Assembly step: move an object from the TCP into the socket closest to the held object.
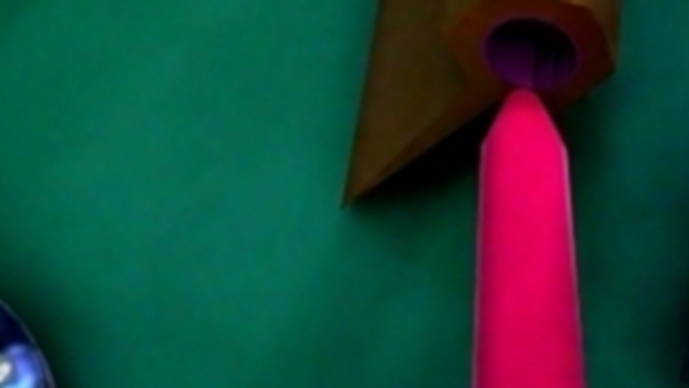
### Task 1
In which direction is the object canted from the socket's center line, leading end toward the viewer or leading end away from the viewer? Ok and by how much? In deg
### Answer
24° away
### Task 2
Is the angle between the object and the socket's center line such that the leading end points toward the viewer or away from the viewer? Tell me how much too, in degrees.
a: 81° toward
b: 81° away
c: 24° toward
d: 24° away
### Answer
d
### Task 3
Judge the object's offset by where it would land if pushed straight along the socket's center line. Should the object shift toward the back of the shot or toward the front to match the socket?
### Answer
Toward the front
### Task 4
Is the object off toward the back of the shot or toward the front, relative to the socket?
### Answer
Toward the back
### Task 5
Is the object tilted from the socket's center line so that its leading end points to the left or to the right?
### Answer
Left
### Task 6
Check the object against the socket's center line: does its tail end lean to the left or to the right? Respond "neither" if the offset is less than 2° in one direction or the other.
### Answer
Right
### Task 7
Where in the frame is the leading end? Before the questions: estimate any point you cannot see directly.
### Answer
x=522, y=107
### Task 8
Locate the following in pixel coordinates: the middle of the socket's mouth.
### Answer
x=531, y=54
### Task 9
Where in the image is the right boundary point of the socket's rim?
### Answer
x=577, y=61
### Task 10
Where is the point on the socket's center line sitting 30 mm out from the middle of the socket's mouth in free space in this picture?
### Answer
x=503, y=304
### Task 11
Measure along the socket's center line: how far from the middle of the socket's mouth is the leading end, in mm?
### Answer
2 mm
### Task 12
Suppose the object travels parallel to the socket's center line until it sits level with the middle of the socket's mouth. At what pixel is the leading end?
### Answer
x=524, y=94
